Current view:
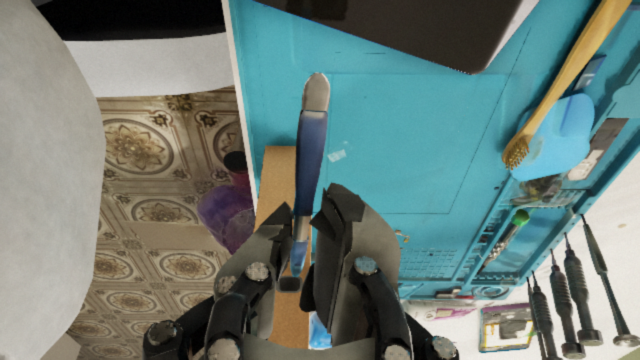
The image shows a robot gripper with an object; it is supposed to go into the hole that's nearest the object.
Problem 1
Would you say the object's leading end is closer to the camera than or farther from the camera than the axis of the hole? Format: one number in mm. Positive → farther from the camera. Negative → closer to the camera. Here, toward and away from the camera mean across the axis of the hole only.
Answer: +1
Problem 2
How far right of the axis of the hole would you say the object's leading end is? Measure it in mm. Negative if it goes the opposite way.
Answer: +4
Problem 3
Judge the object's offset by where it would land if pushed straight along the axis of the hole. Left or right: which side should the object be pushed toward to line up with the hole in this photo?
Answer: left
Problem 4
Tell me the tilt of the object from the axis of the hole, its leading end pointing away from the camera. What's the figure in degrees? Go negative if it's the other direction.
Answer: +7.0
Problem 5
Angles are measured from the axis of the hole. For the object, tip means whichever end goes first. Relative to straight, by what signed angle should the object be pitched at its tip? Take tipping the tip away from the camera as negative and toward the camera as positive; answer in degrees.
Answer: +7.0°
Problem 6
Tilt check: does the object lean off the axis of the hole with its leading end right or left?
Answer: left
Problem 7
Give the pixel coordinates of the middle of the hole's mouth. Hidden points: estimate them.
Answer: (289, 284)
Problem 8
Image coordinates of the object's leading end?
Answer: (295, 275)
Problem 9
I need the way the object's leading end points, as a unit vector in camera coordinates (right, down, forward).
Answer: [-0.09, 0.57, 0.82]
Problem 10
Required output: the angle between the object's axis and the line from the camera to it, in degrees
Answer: 21.4°
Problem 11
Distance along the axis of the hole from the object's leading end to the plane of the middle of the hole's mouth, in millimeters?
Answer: 7 mm
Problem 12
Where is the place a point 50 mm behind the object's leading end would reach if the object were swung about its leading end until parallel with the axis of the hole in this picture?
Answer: (293, 225)
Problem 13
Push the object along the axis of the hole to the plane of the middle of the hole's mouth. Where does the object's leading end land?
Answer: (295, 281)
